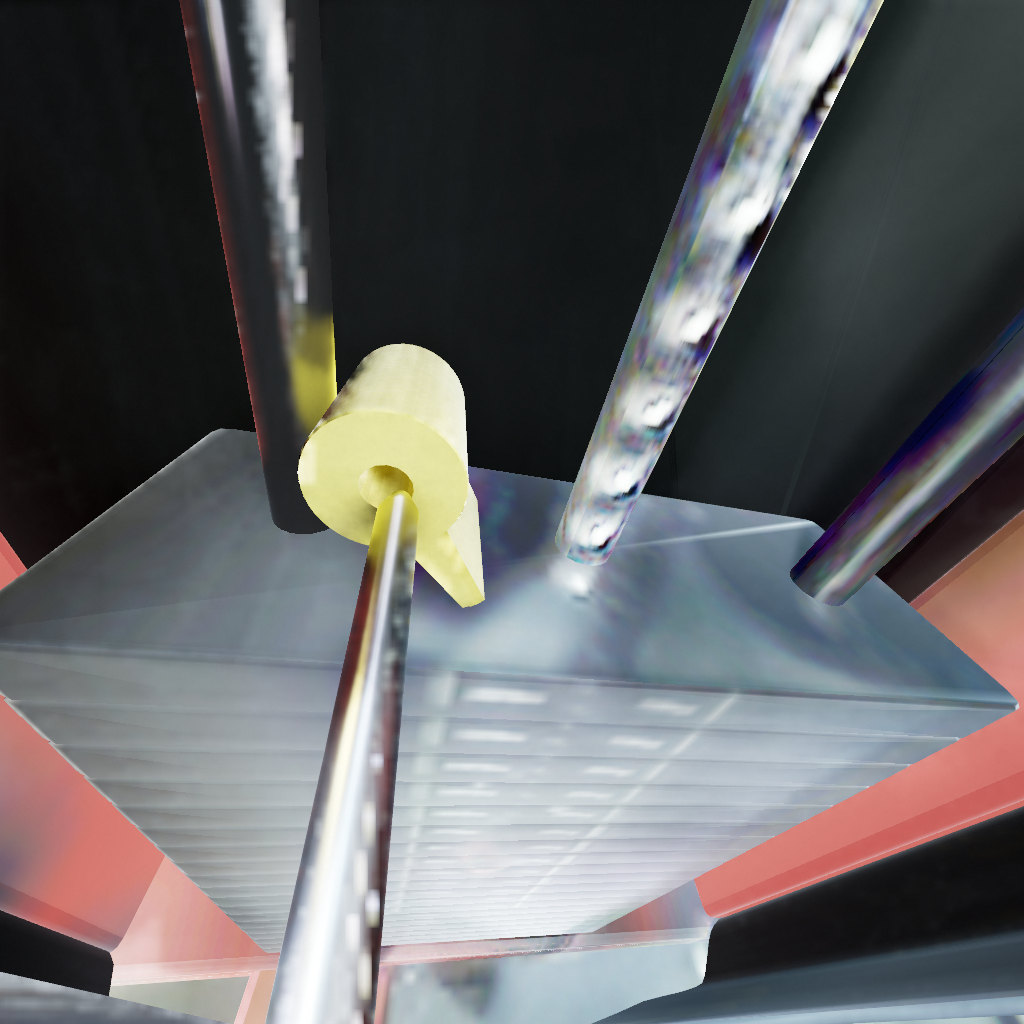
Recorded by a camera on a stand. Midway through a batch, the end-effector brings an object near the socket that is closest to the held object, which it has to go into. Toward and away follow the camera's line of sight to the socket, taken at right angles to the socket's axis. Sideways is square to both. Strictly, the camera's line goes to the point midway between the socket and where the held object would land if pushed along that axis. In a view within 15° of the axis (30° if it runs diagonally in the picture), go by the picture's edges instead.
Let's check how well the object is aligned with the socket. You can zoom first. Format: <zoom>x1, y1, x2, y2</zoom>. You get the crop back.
<zoom>330, 450, 490, 610</zoom>
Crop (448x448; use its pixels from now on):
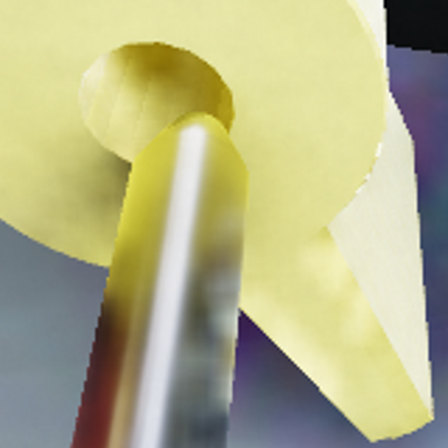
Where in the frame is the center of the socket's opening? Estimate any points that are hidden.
[157, 107]
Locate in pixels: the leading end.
[197, 133]
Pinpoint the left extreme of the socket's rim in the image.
[78, 89]
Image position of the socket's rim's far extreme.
[144, 166]
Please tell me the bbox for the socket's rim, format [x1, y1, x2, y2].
[77, 42, 235, 167]
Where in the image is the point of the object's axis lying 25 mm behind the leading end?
[154, 415]
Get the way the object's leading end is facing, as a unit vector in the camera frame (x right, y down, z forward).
[-0.12, -0.65, 0.75]
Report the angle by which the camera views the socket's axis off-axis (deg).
35°
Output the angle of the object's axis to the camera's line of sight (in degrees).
39°
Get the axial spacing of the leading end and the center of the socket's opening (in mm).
3 mm
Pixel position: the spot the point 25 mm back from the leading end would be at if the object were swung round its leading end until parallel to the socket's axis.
[144, 395]
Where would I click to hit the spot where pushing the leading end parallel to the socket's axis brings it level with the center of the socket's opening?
[202, 111]
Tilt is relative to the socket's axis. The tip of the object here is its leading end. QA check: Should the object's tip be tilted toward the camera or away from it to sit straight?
The tip should be tilted 4° away from the camera.
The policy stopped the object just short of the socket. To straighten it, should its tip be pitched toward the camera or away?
Its tip should be pitched away from the camera.
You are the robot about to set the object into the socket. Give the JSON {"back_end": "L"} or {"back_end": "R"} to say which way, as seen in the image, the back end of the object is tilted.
{"back_end": "R"}
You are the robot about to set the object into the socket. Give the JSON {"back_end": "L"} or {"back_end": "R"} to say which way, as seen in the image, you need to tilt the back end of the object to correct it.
{"back_end": "L"}
